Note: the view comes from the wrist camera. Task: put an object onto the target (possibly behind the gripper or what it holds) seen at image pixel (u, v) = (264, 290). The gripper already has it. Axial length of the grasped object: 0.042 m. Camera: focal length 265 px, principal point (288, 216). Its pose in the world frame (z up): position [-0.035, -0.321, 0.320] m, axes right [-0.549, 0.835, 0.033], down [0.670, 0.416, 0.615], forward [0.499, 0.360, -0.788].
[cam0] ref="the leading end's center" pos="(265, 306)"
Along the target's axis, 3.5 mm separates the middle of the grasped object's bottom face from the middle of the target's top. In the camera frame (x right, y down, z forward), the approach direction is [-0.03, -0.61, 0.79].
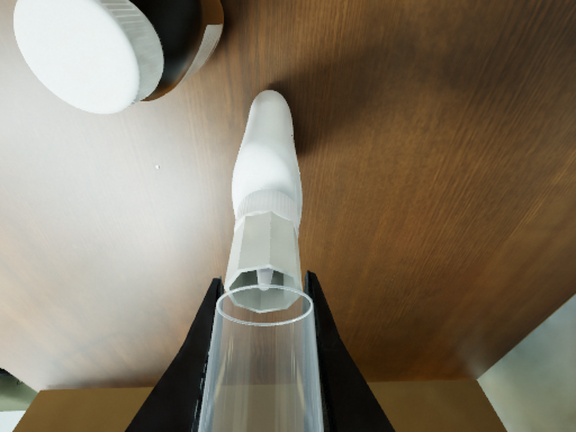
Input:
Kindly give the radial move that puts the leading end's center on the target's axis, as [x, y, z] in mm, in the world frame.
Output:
[-2.9, -2.3, 0.0]

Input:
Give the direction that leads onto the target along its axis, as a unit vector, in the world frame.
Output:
[0.00, 0.00, -1.00]

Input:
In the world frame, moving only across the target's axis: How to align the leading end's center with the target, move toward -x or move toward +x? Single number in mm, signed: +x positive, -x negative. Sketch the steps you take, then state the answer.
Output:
Move to the right ≈ -0.6 mm, along [-0.48, 0.88, 0.00]
Move further from the camera ≈ -3.6 mm, along [0.88, 0.48, 0.00]
x: -0.6 × -0.48 + -3.6 × 0.88 = -2.9 mm
=> -2.9

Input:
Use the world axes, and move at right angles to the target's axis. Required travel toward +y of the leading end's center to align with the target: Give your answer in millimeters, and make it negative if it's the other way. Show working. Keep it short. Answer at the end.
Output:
Move to the right ≈ -0.6 mm, along [-0.48, 0.88, 0.00]
Move further from the camera ≈ -3.6 mm, along [0.88, 0.48, 0.00]
y: -0.6 × 0.88 + -3.6 × 0.48 = -2.3 mm
=> -2.3

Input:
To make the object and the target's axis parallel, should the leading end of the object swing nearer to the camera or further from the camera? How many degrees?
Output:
Further, 10°

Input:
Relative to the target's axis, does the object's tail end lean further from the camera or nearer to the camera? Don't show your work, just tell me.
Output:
Further

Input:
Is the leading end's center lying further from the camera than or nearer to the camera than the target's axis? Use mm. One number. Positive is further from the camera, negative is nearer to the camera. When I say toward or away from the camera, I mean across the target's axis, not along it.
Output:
3.6

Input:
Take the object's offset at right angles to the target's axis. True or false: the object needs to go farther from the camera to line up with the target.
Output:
False
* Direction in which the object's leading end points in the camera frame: [-0.03, -0.75, 0.66]
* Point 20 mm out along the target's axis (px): (261, 353)
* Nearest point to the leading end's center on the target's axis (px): (263, 300)
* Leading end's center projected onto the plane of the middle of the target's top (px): (265, 297)
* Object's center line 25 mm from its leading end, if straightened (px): (262, 395)
